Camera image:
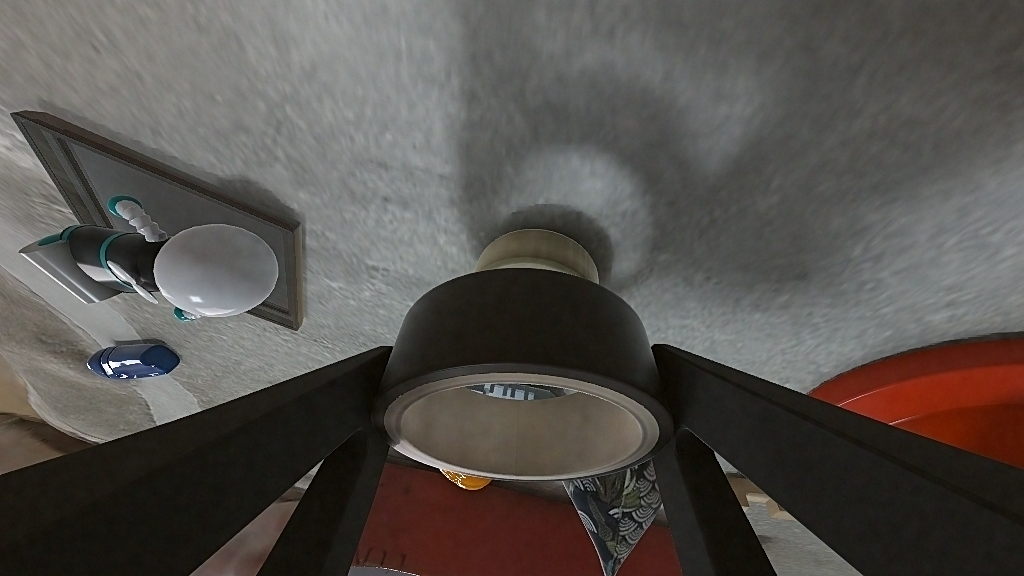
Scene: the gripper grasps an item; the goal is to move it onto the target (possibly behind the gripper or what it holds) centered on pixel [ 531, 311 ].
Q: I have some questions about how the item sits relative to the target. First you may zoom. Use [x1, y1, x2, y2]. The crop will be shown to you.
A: [390, 110, 770, 490]
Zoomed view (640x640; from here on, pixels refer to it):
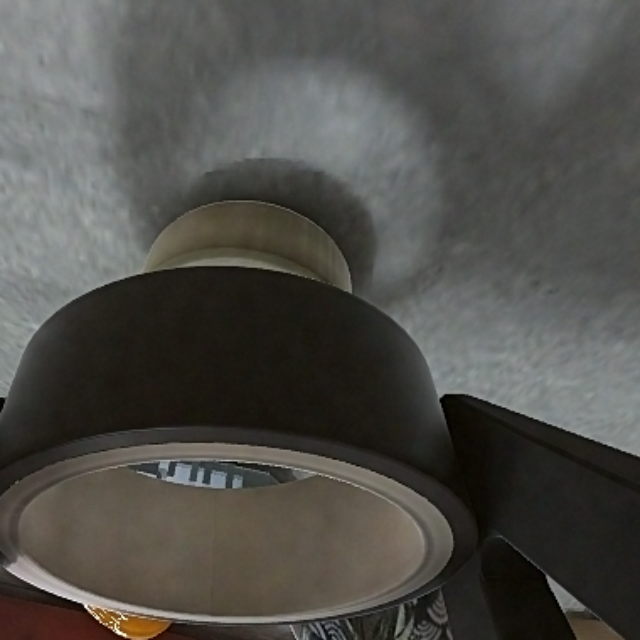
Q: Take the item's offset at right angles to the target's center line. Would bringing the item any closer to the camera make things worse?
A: Yes
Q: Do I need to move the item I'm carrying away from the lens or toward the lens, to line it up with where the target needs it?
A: I need to move it away from the lens.
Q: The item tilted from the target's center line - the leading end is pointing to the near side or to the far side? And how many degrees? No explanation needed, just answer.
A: 1 deg to the near side
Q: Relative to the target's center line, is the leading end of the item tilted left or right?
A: left
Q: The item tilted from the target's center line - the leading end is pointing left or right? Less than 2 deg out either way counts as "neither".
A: left
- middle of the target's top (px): [237, 339]
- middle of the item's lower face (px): [221, 413]
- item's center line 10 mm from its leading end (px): [219, 491]
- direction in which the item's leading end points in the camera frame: [0.05, -0.71, 0.71]
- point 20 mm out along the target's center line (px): [219, 465]
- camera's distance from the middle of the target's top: 7.8 cm
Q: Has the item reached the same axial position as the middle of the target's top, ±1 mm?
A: no
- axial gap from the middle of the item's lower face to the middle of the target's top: 14.0 mm
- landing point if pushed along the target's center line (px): [234, 330]
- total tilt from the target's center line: 6 deg
